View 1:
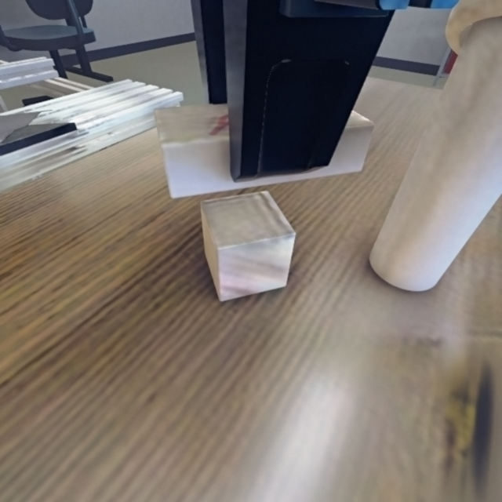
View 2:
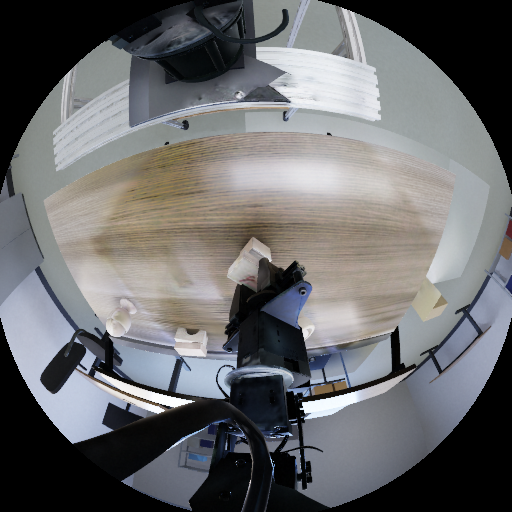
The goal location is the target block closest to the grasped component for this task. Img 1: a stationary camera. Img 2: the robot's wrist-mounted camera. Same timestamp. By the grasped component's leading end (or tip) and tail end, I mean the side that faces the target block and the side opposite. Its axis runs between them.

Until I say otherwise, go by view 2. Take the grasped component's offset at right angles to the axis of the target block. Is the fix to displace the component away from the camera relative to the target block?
No
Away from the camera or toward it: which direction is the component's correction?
Toward the camera.
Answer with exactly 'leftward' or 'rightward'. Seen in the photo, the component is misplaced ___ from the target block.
rightward
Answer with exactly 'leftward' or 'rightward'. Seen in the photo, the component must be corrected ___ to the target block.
leftward
